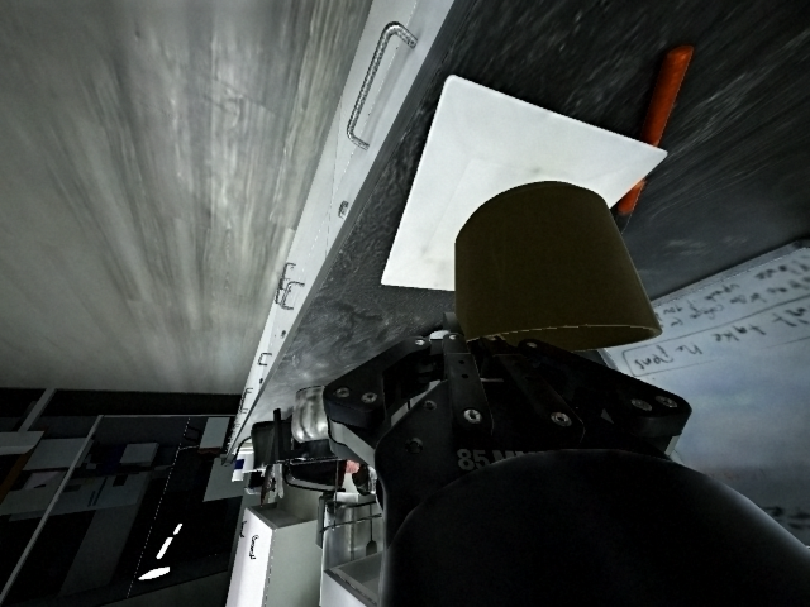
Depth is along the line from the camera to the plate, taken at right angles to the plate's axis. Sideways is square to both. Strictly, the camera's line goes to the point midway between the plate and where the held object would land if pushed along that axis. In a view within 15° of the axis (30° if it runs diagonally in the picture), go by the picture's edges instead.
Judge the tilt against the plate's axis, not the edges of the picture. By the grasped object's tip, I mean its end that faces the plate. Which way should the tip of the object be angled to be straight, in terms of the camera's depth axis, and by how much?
Away from the camera, 8°
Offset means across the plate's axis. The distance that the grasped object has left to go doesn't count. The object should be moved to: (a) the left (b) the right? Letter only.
a
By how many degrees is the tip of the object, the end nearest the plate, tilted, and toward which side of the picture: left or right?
13° to the right
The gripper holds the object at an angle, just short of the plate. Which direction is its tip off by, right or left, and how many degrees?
Right, 13 degrees
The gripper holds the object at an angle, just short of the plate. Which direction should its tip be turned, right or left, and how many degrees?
Left, 13 degrees
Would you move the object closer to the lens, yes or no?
No
